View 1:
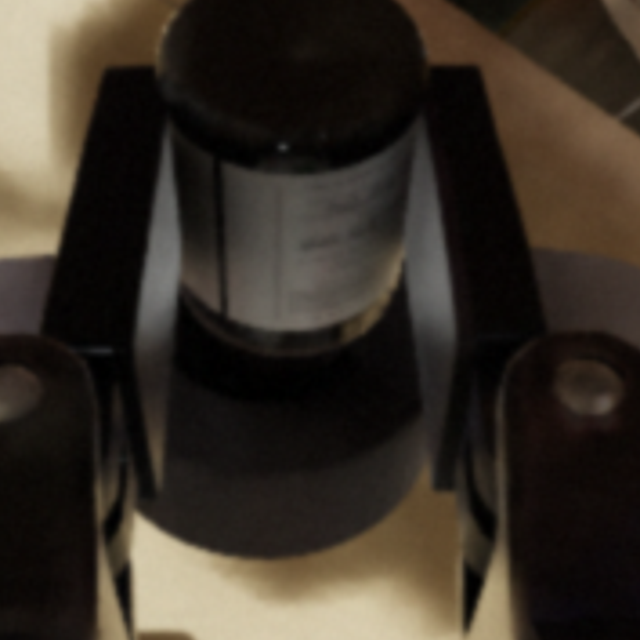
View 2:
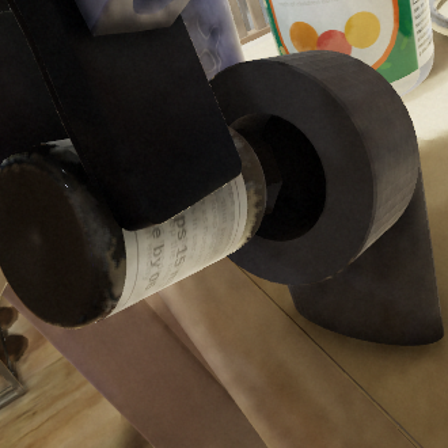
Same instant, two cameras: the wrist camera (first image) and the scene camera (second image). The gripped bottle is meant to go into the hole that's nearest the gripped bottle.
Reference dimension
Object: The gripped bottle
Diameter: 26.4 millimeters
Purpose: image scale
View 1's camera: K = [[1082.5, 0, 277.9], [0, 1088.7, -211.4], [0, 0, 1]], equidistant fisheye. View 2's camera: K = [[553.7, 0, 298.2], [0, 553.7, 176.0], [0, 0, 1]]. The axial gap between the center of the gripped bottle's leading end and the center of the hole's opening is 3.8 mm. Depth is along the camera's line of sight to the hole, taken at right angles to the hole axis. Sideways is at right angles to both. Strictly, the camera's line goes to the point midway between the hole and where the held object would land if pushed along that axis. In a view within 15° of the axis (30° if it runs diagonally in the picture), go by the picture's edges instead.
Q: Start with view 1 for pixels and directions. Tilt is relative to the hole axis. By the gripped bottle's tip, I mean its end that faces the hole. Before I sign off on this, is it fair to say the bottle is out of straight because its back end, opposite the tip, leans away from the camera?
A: No
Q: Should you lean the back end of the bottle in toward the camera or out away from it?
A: away
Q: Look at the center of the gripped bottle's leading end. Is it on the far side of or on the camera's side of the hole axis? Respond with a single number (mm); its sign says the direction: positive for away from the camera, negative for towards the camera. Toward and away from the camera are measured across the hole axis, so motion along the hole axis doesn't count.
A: -2.3
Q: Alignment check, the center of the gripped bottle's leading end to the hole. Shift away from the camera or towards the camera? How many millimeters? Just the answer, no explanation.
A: Away, 2.3 mm
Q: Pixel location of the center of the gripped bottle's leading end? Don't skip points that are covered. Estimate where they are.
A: [285, 310]
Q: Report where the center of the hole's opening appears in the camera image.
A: [264, 313]
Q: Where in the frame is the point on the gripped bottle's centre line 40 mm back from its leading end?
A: [290, 87]
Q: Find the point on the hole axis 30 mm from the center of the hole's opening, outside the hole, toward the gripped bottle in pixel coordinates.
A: [265, 149]
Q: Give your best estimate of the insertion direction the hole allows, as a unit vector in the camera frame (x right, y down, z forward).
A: [-0.01, 0.90, 0.43]
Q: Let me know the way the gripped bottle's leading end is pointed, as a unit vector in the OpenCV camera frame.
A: [-0.01, 0.87, 0.49]
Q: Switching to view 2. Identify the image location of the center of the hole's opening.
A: [267, 178]
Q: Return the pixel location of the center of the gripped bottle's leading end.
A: [243, 175]
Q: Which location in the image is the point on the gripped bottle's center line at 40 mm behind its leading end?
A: [75, 230]
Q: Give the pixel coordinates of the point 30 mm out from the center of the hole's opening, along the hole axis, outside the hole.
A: [165, 228]
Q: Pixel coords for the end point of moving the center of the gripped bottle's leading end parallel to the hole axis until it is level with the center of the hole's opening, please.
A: [254, 170]
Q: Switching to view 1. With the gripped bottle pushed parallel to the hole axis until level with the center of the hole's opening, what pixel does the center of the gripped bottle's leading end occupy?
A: [284, 327]
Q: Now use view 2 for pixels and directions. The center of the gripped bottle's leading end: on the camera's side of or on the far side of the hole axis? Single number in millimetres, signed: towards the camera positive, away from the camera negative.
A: -2.2
